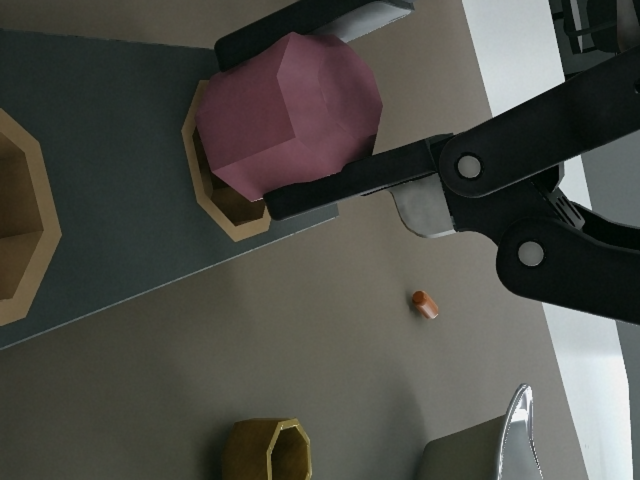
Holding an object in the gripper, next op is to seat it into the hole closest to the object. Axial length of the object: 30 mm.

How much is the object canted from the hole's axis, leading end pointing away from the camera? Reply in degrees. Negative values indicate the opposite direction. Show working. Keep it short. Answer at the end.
If it were straight, the object would be seen about 59° from end-on
It's seen about 46° from end-on
Its back end leans 59 - 46 = 13° towards the camera, so its leading end points away from the camera
Answer: 13
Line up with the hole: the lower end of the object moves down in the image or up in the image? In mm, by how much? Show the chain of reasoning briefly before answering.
Leading end at [248, 136], hole at [235, 159]
Gap along the axis ≈ 5.9 mm
Pushed straight in, it lands at [227, 141]
Its miss has a component of 19.1 px up in the image
Scale that way ≈ 4.47 px/mm
Offset = 19.1 / 4.47 = 4.3 mm
Answer: 4.3 mm down
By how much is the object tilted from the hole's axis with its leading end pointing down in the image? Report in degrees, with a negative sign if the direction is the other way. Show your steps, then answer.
Leading end at [248, 136]
30 mm back along its center line: [351, 91]
If it were straight, that would be at [373, 107]
The difference has a component of 19.4 px up in the image
At about 5.15 px/mm, that's 19.4 / 5.15 = 3.8 mm
Its back end leans asin(3.8 / 30) = 7° that way, so its leading end points down in the image
Answer: 7
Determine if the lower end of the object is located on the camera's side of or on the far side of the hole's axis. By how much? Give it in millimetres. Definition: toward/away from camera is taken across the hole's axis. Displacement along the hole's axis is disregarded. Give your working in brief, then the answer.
Leading end at [248, 136], hole at [235, 159]
Gap along the axis ≈ 5.9 mm
Pushed straight in, it lands at [227, 141]
Its miss has a component of 4.3 px towards the camera
Scale that way ≈ 2.38 px/mm
Offset = 4.3 / 2.38 = 1.8 mm
Answer: 1.8 mm to the camera's side
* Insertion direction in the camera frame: [-0.88, 0.13, 0.45]
